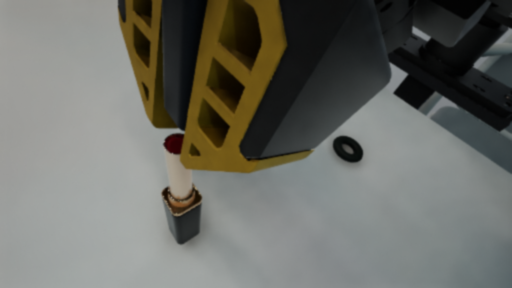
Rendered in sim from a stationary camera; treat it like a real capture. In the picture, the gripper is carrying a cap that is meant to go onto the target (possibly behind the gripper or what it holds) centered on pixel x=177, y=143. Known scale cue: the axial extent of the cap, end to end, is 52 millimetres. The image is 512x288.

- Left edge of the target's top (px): (162, 143)
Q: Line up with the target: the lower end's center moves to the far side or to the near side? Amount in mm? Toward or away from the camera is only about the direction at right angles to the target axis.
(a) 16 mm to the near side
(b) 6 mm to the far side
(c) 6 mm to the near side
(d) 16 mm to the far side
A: c
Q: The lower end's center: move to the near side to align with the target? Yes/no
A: Yes
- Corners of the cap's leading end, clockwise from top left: (160, 102), (201, 92), (223, 120), (182, 133)
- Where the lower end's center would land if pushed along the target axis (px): (192, 128)
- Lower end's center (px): (192, 111)
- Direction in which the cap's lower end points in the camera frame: [-0.26, 0.62, 0.74]
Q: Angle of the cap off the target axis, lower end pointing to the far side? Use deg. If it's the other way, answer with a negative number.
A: -0.9
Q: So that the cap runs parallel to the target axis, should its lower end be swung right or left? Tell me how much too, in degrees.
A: 4.2 degrees right
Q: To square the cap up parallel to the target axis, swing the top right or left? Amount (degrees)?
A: 4.2 degrees left
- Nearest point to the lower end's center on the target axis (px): (176, 126)
